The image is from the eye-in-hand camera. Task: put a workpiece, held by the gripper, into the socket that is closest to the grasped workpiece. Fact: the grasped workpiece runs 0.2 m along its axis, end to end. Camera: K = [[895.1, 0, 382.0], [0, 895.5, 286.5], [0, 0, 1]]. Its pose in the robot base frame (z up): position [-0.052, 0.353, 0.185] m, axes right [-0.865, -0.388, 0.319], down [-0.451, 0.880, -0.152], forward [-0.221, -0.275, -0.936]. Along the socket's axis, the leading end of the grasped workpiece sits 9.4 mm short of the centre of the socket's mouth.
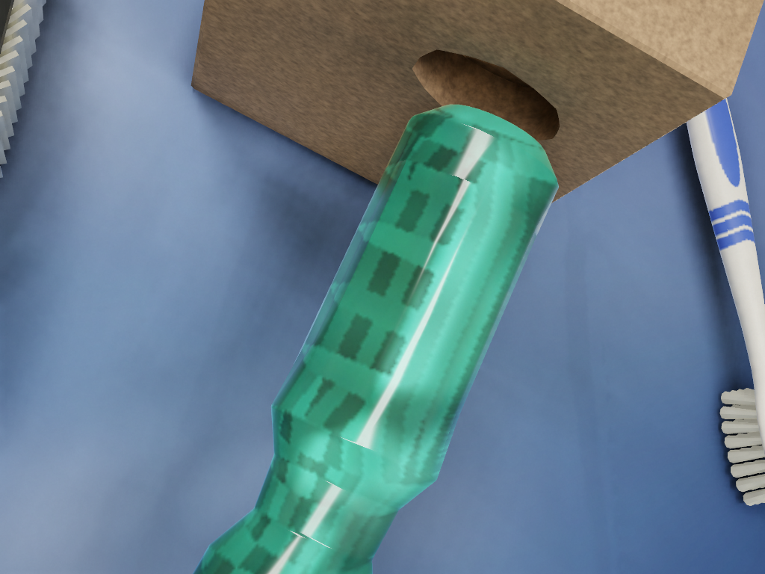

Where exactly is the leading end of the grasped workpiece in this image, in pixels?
(493, 131)
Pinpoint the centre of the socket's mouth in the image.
(488, 98)
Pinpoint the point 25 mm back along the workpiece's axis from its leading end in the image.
(428, 281)
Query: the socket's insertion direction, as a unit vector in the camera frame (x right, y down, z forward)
[0.39, -0.88, 0.27]
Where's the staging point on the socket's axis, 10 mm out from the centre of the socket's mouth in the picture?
(465, 150)
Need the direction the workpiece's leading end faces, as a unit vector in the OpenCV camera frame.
[0.40, -0.90, 0.15]
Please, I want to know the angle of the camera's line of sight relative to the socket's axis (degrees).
61
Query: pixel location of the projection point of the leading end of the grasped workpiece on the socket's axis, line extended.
(467, 146)
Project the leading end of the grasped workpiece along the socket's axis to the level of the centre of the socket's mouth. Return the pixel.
(515, 80)
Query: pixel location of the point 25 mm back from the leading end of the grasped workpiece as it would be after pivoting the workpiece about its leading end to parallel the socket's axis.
(431, 277)
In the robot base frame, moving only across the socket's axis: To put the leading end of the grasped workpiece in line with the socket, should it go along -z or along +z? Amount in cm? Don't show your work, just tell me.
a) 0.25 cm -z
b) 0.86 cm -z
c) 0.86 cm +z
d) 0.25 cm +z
b
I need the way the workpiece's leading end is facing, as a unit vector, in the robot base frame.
[0.03, -0.99, 0.13]
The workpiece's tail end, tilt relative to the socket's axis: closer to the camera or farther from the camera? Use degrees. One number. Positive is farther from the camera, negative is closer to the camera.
7
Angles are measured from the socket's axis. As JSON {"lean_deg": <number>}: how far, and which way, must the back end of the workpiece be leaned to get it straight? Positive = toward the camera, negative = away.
{"lean_deg": 7}
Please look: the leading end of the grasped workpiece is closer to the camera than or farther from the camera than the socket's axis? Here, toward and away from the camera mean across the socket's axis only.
Closer
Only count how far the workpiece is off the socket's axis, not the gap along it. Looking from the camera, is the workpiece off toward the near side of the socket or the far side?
Near side
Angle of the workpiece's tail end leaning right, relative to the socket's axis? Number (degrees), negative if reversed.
0
